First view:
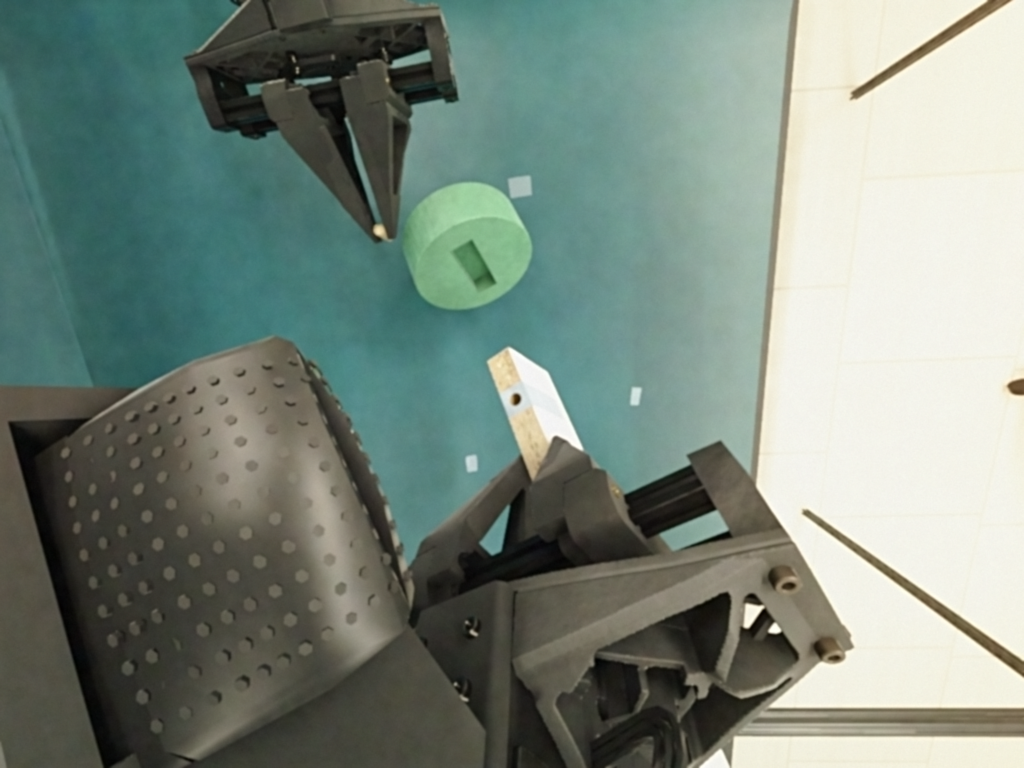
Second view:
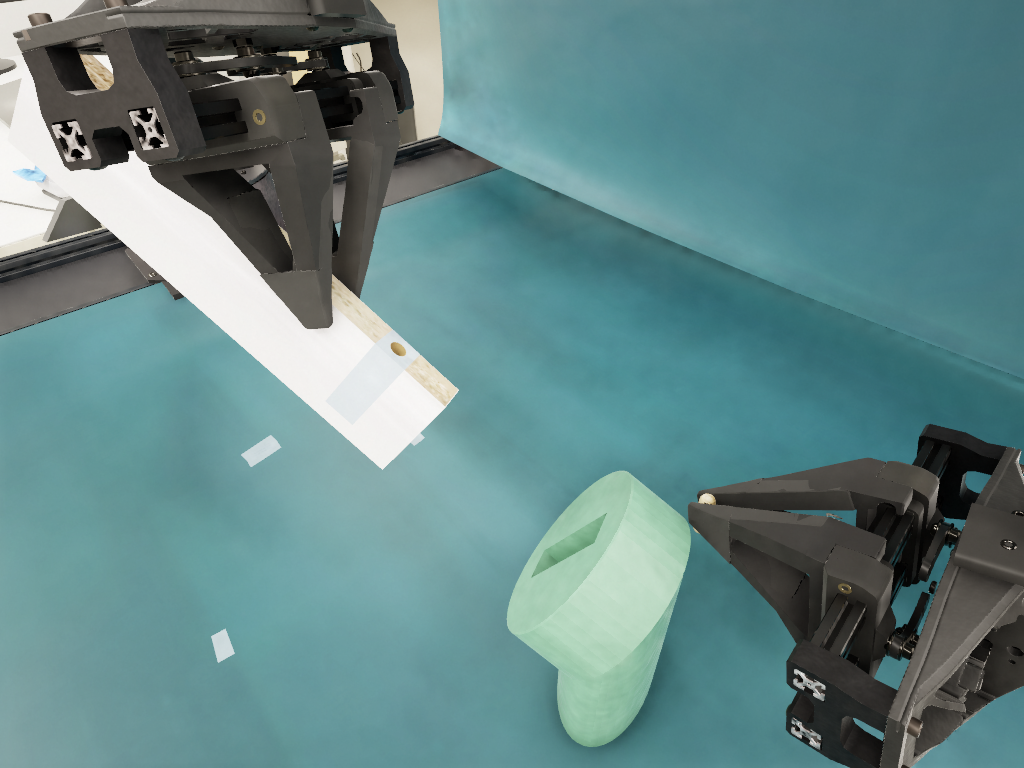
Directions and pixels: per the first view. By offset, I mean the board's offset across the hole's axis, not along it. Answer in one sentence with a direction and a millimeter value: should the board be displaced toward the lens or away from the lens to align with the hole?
It should be displaced 1.7 mm toward the lens.

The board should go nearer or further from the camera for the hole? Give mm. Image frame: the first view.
Nearer, 1.7 mm.

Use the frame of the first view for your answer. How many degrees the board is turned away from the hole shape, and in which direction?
14° counterclockwise

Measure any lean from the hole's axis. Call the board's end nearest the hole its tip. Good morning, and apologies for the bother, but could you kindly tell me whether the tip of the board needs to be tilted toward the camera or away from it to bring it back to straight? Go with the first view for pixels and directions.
Toward
